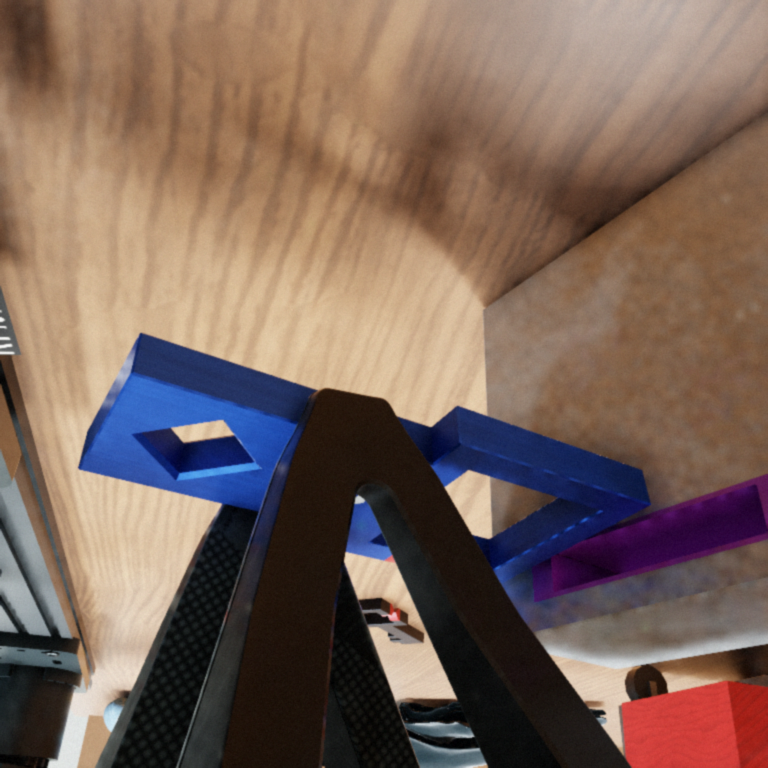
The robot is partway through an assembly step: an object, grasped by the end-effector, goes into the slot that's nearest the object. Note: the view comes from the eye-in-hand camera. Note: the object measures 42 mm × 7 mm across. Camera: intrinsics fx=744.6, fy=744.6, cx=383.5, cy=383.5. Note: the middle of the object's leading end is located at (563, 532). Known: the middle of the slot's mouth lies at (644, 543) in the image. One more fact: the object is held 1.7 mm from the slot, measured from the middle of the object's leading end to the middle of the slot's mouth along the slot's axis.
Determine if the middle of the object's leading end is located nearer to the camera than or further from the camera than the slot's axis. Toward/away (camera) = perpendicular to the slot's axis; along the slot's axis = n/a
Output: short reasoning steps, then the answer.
Leading end at (563, 532), slot at (644, 543)
Gap along the axis ≈ 1.7 mm
Pushed straight in, it lands at (569, 534)
Its miss has a component of 74.2 px further from the camera
Scale that way ≈ 4.34 px/mm
Offset = 74.2 / 4.34 = 17.1 mm
Answer: Further
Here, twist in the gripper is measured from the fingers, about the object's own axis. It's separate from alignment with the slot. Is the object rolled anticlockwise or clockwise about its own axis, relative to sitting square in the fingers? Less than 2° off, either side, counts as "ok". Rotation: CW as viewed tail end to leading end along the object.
Anticlockwise
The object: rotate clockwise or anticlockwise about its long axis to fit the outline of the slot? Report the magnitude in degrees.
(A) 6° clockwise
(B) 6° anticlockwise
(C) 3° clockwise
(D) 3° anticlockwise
A
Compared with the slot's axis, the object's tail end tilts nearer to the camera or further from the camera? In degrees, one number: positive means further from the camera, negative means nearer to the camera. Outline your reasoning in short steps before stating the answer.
If it were straight, the object would be seen about 45° from end-on
It's seen about 48° from end-on
Its tail end leans 48 - 45 = 3° further from the camera, so its leading end points nearer to the camera
Answer: 3
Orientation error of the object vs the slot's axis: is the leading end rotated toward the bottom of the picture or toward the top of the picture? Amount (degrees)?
Up, 2°
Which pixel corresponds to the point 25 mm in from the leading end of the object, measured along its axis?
(457, 503)
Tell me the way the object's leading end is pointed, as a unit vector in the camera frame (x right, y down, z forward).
[0.85, 0.30, 0.43]
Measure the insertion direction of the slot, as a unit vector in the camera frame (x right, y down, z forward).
[0.81, 0.33, 0.49]
